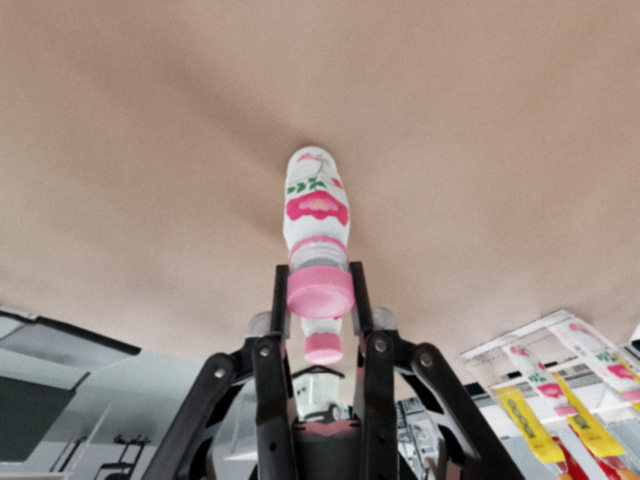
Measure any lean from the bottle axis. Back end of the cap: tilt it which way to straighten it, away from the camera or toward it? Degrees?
Toward the camera, 6°
